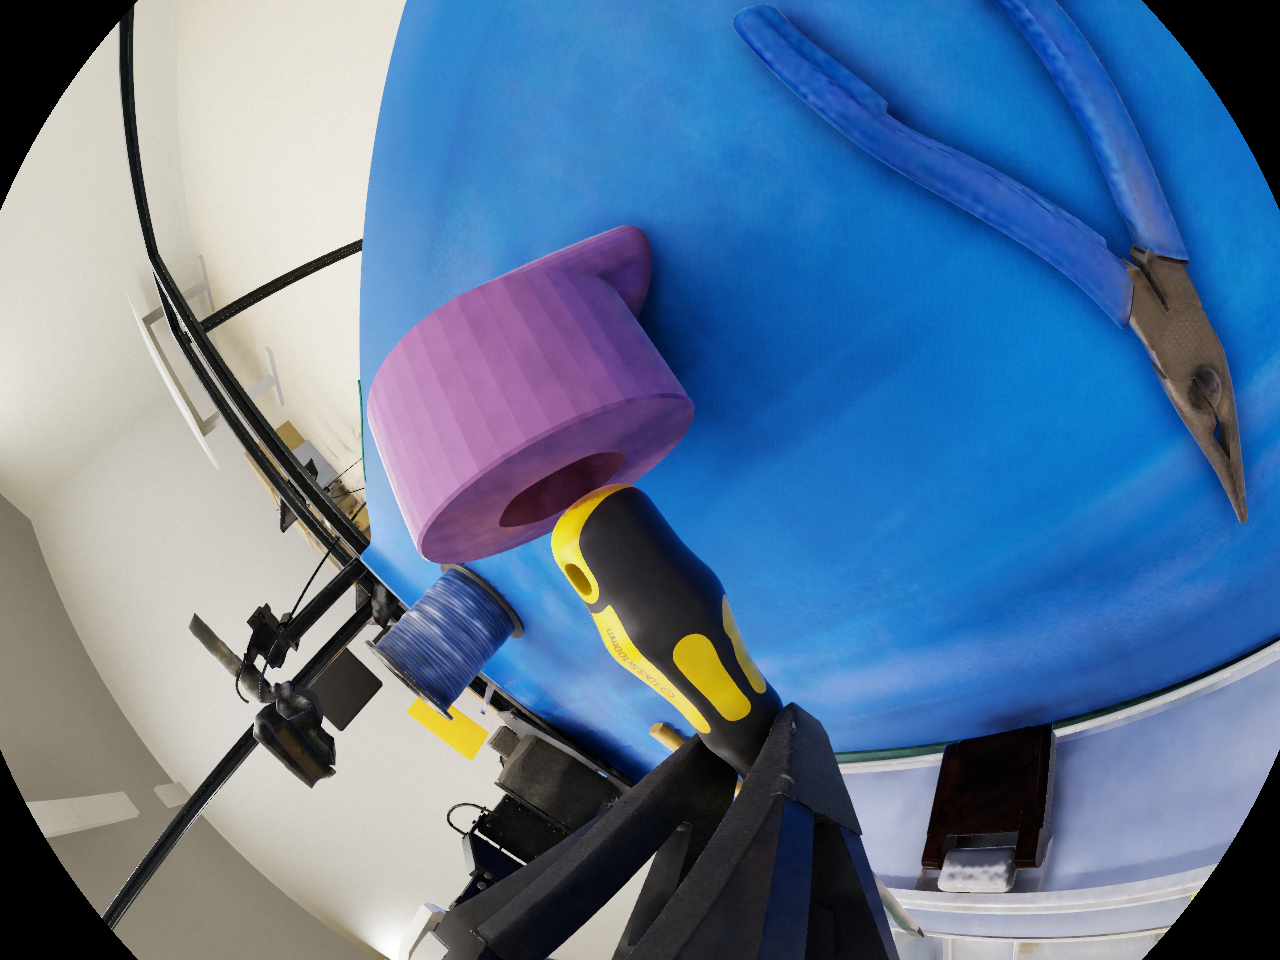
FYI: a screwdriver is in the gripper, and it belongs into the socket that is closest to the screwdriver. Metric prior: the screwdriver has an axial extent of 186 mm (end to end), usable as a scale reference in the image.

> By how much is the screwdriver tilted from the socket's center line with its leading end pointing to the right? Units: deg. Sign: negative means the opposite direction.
-5
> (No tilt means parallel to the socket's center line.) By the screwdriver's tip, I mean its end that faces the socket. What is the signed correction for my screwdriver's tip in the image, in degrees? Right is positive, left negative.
5°
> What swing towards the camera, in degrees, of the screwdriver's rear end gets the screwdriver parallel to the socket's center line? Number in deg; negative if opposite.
+7
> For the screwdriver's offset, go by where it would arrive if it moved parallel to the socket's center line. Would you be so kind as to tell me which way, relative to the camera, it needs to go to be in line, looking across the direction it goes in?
Toward the camera
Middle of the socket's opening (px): (563, 491)
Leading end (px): (581, 498)
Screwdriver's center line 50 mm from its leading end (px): (711, 680)
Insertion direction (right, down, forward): [-0.50, -0.84, 0.20]
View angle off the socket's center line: 75°
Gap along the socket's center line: 2.5 mm
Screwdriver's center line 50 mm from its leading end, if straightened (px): (698, 698)
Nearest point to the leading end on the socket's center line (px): (568, 501)
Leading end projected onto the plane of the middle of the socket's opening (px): (576, 488)
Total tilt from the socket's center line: 9°
